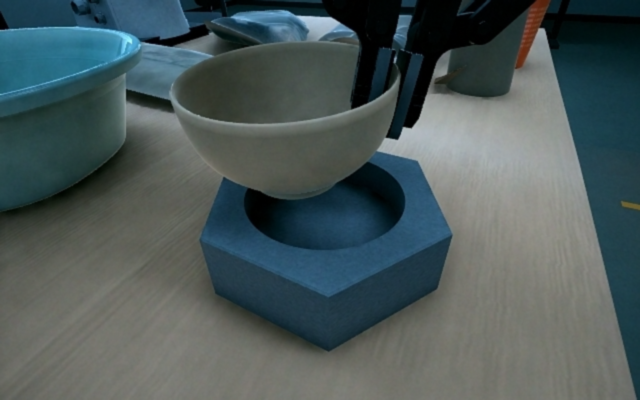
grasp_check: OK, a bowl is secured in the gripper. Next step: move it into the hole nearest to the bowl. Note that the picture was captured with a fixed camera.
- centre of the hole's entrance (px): [324, 193]
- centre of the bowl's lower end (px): [296, 171]
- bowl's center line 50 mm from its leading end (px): [286, 79]
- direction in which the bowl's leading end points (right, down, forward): [0.05, 0.77, 0.63]
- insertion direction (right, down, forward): [0.01, 0.80, 0.60]
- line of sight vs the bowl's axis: 56°
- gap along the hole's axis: 5.2 mm
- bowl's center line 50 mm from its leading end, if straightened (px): [290, 77]
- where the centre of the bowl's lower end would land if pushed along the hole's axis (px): [297, 179]

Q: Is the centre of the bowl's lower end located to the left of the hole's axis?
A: yes

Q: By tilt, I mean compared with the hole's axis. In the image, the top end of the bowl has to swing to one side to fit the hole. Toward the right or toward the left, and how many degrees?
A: Toward the right, 2°

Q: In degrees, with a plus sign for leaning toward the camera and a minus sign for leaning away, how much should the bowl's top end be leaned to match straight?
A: -3°

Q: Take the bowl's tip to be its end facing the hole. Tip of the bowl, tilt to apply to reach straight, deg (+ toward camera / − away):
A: 3°

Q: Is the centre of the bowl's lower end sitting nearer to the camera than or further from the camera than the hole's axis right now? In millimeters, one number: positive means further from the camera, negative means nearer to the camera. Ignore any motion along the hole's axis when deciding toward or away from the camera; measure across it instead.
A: 14.4

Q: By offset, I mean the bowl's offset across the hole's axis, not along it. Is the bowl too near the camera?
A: No
